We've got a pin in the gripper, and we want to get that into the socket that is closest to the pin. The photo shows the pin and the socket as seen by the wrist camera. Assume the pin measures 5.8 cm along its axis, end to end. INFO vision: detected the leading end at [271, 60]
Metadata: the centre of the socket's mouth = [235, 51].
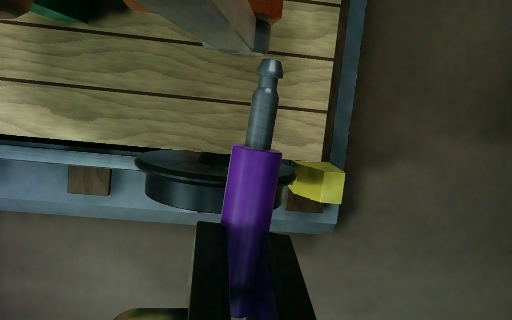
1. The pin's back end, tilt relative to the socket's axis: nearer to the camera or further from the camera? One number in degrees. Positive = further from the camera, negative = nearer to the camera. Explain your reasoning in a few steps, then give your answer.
If it were straight, the pin would be seen about 87° from end-on
It's seen about 85° from end-on
Its back end leans 87 - 85 = 2° nearer to the camera, so its leading end points further from the camera
Final answer: -2
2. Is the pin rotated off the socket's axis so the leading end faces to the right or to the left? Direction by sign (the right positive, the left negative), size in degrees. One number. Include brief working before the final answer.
Leading end at [271, 60]
50 mm back along its center line: [236, 276]
If it were straight, that would be at [248, 274]
The difference has a component of 12.6 px to the left
At about 4.26 px/mm, that's 12.6 / 4.26 = 3.0 mm
Its back end leans asin(3.0 / 50) = 3° that way, so its leading end points to the right
Final answer: 3
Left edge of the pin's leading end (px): [260, 58]
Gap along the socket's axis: 1.2 mm
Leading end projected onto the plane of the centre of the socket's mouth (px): [272, 54]
